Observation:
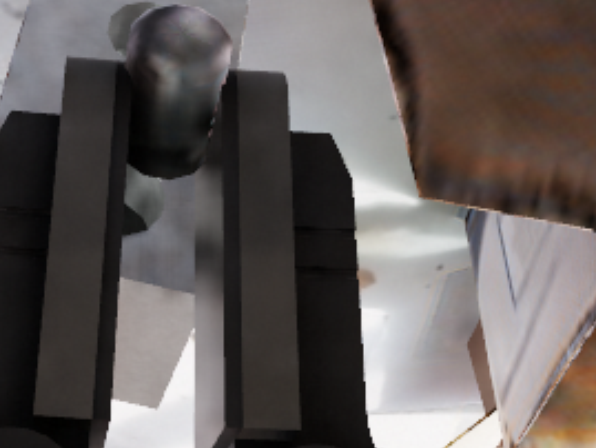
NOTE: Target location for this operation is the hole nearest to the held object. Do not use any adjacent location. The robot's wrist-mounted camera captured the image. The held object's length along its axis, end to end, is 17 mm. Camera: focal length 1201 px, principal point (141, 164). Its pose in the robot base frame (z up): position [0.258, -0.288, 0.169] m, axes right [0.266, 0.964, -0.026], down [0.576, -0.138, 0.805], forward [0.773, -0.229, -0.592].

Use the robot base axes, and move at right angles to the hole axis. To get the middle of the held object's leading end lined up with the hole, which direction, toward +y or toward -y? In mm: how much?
-y, 1.3 mm

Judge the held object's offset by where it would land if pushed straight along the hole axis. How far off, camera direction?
9.4 mm too close to the camera.

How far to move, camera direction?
9.4 mm away from the camera.

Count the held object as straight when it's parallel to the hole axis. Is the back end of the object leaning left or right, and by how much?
Left, 4.9°

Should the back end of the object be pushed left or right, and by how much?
Right, 4.9°

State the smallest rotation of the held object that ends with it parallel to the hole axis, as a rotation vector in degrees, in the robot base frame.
[0, 0, -5]

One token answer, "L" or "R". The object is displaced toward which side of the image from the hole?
R

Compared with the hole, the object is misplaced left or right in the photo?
Right

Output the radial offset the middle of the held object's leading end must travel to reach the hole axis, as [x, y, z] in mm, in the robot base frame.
[-0.6, -1.3, -9.9]

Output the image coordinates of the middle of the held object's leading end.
(164, 140)

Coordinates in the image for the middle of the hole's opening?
(117, 194)

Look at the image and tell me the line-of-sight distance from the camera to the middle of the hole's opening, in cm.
15.5 cm

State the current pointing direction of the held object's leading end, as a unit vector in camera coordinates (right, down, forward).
[-0.08, 0.58, 0.81]

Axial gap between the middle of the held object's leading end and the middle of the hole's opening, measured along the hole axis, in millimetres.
25.1 mm

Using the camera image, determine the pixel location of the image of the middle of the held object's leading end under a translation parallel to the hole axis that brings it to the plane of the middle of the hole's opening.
(126, 261)
